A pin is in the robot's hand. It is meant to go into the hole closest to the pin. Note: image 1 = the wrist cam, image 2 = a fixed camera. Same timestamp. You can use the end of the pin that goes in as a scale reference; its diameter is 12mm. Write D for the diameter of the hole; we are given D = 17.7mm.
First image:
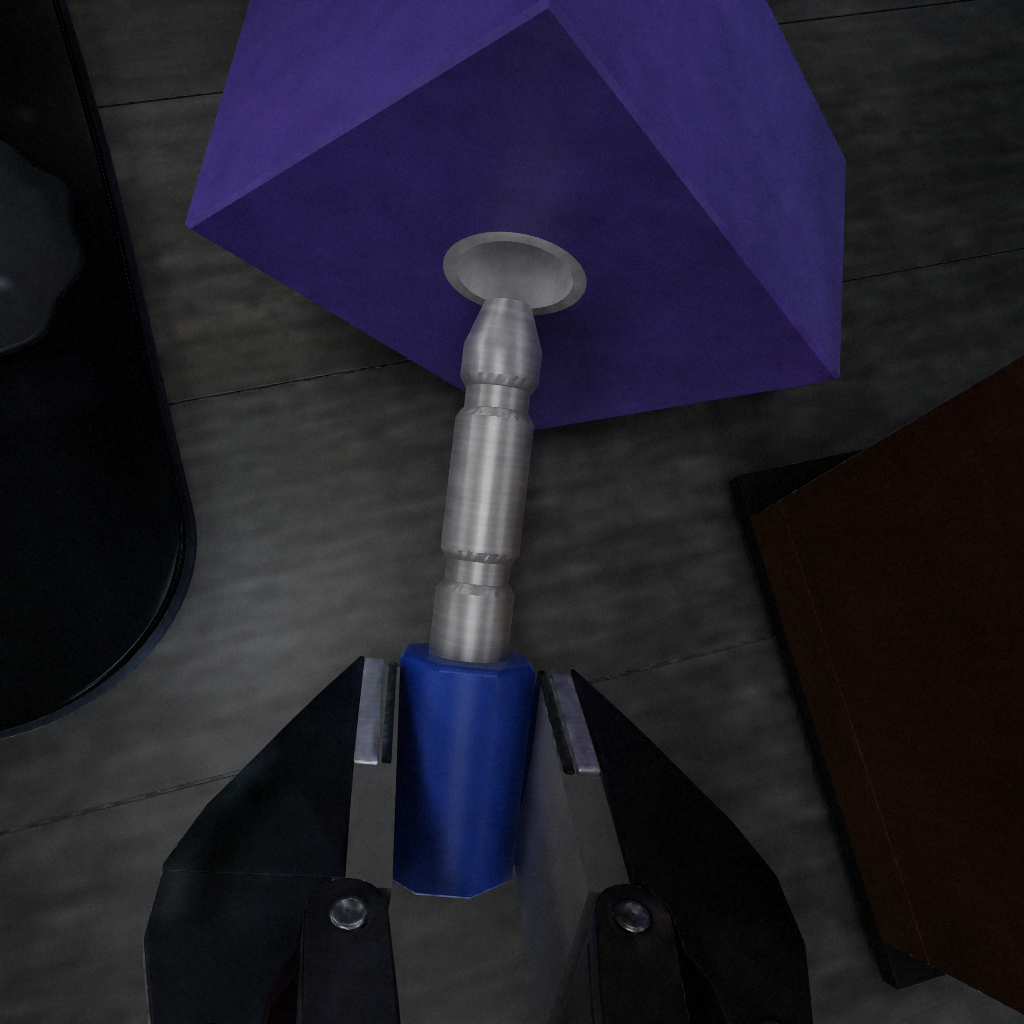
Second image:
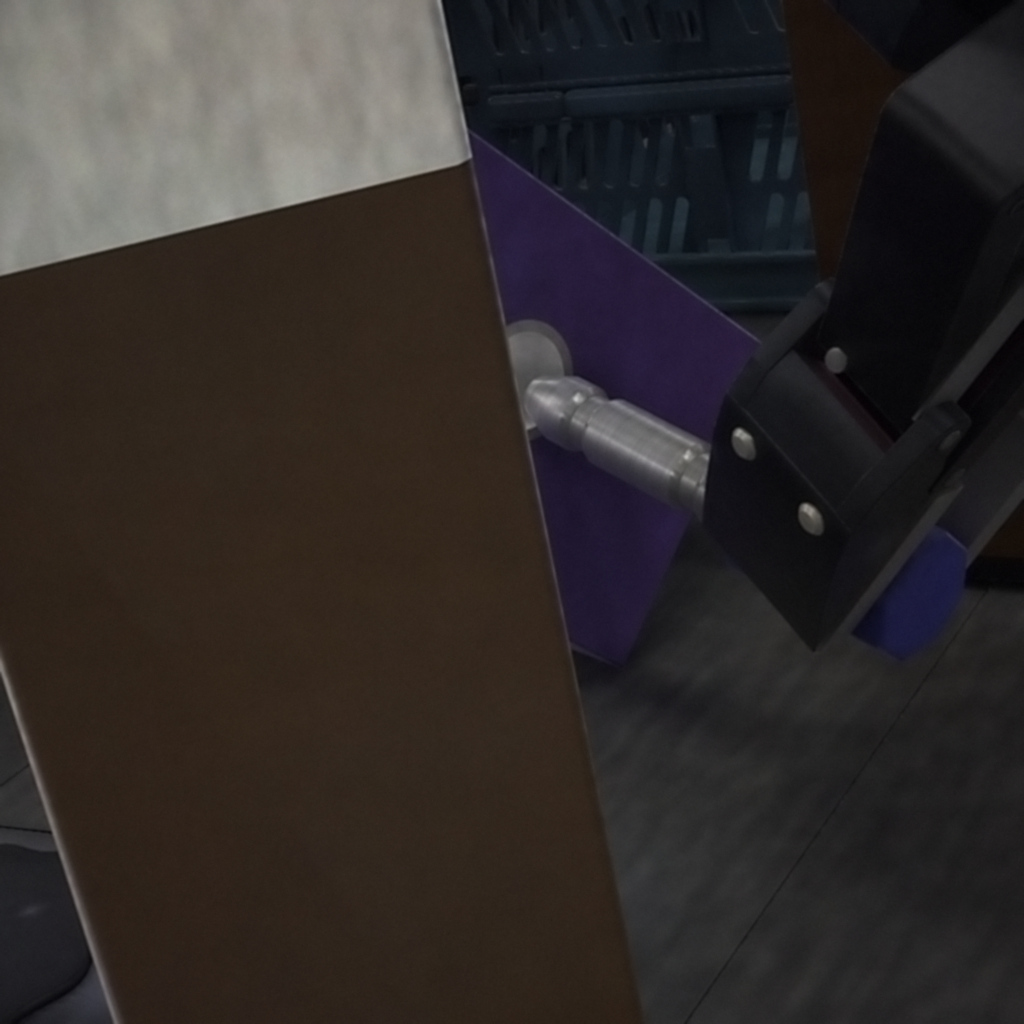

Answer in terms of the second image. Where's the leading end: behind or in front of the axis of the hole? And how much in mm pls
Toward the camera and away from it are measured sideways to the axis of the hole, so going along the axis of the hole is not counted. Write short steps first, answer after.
The second image: leading end at (537,394), hole at (524,381)
The first image: leading end at (508,303), hole at (514,277)
Let g be the gap along the axis, d the offset away from the second image's camera, and s the offset downward in the second image
s ≈ 1.8 mm
In the second image it looks 2.7 mm out along the axis: 0.63 g + 0.78 d = 2.7
In the first image it looks -0.3 mm across the axis (right is positive): 0.86 d - 0.51 s = -0.3
Solving: g = 3.4 mm, d = 0.7 mm
Final answer: Behind, 0.7 mm
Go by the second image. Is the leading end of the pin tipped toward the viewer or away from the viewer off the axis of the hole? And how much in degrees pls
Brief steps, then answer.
Leading end at (537,394)
50 mm back along its center line: (747,505)
If it were straight, that would be at (733,441)
The difference has a component of 36.4 px away from the viewer
At about 4.46 px/mm, that's 36.4 / 4.46 = 8.2 mm
Its rear end leans asin(8.2 / 50) = 9° that way, so its leading end points toward the viewer
Final answer: Toward, 9°
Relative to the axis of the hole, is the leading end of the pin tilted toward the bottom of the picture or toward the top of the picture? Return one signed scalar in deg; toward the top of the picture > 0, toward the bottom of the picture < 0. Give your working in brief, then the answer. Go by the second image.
Leading end at (537,394)
50 mm back along its center line: (747,505)
If it were straight, that would be at (733,441)
The difference has a component of 60.3 px toward the bottom of the picture
At about 6.31 px/mm, that's 60.3 / 6.31 = 9.6 mm
Its rear end leans asin(9.6 / 50) = 11° that way, so its leading end points toward the top of the picture
Final answer: +11
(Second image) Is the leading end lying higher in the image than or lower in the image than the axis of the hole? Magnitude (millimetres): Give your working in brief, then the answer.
Leading end at (537,394), hole at (524,381)
Gap along the axis ≈ 3.4 mm
Pushed straight in, it lands at (525,391)
Its miss has a component of 10.2 px toward the bottom of the picture
Scale that way ≈ 5.65 px/mm
Offset = 10.2 / 5.65 = 1.8 mm
Final answer: Lower, 1.8 mm
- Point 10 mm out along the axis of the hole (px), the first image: (505,336)
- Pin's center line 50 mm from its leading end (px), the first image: (471,629)
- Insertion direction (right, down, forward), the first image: [0.14, -0.96, 0.26]
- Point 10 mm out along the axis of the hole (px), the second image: (560,389)
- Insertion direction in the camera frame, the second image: [-0.60, -0.19, 0.77]
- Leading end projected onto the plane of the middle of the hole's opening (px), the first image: (511,283)
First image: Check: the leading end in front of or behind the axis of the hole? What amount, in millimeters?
Behind, 1.9 mm
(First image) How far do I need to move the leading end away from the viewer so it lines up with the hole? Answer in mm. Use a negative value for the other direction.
-1.9
